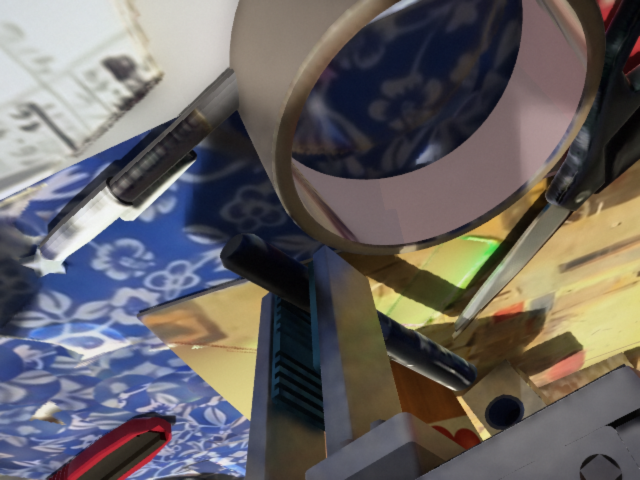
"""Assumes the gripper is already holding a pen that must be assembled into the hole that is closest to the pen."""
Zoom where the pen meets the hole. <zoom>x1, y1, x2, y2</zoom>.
<zoom>390, 270, 600, 480</zoom>
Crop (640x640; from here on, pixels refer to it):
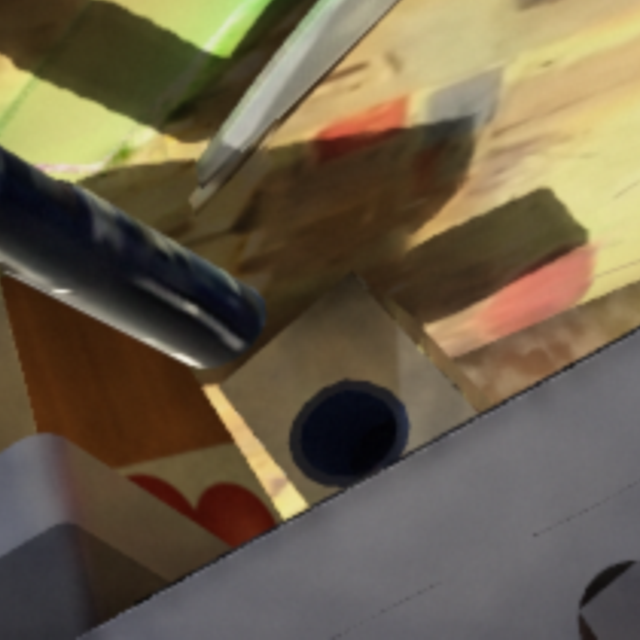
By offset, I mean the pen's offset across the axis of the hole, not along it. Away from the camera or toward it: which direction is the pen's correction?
Away from the camera.
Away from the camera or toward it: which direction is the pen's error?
Toward the camera.
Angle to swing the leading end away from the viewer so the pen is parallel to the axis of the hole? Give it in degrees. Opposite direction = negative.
+7.4
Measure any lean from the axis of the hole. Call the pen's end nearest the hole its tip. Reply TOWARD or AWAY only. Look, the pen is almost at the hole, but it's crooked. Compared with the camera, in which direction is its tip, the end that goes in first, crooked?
TOWARD
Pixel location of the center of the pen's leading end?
(226, 329)
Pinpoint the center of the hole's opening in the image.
(347, 433)
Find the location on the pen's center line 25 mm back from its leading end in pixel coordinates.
(142, 280)
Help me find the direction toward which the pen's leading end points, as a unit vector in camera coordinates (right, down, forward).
[0.67, 0.45, 0.59]
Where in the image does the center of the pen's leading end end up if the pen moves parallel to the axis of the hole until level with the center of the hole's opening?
(396, 426)
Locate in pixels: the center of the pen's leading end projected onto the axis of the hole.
(169, 339)
